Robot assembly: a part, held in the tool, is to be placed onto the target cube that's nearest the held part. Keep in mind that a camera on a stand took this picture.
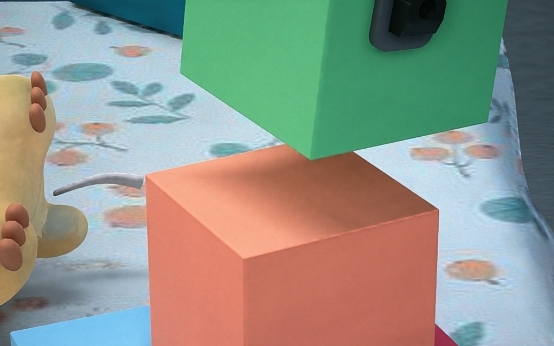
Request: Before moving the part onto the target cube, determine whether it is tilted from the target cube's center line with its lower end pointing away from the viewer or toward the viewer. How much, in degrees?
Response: 1° away
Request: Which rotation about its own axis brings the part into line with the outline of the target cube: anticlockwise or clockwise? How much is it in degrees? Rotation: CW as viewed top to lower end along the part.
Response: 7° clockwise
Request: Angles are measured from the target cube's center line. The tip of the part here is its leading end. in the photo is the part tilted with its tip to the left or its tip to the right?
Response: left
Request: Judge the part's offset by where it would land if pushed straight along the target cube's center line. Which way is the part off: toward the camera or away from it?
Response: Away from the camera, 5.3 mm.
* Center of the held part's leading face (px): (332, 97)
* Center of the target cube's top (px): (288, 190)
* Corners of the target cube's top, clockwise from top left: (143, 172), (328, 132), (441, 209), (242, 258)
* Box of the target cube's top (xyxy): [143, 132, 441, 258]
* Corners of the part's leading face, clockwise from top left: (178, 73), (350, 44), (488, 122), (310, 161)
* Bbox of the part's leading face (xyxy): [178, 44, 488, 161]
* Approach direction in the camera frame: [0.00, 0.91, 0.41]
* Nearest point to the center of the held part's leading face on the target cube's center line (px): (289, 103)
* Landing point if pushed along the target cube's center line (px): (331, 184)
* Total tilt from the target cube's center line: 6°
